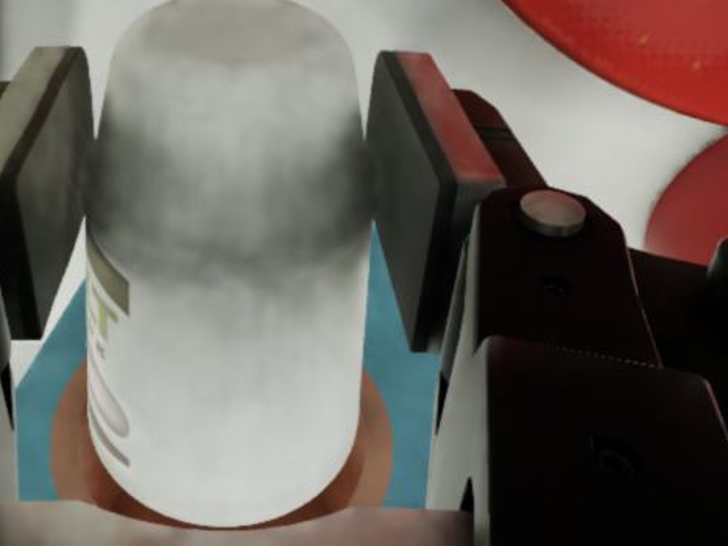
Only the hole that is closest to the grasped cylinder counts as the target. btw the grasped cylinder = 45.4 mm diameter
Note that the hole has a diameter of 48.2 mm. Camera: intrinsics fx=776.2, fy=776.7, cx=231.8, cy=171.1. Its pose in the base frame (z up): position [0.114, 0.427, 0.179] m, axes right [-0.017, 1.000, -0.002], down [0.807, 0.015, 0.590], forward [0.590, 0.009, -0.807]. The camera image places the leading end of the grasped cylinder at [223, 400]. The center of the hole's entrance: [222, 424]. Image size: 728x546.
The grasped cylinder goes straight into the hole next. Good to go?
No. Shift the grasped cylinder 3 mm toward the camera. Then guide it straight in.
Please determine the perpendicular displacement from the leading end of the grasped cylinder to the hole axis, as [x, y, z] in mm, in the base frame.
[0.0, -0.2, 3.3]
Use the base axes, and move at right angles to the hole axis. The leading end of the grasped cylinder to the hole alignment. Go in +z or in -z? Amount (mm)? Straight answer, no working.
+z, 3 mm
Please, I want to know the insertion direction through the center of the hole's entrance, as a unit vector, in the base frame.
[1.00, 0.00, 0.00]
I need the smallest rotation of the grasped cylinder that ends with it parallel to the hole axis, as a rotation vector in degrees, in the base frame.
[0, -1, 0]
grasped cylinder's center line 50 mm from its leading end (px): [230, 163]
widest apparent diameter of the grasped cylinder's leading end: 268 px
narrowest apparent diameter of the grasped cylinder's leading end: 225 px
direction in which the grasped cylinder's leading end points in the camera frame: [-0.02, 0.80, 0.60]
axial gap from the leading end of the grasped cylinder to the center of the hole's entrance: 2 mm
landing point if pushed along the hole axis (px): [223, 408]
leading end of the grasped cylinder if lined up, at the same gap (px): [222, 416]
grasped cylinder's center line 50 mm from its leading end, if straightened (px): [227, 160]
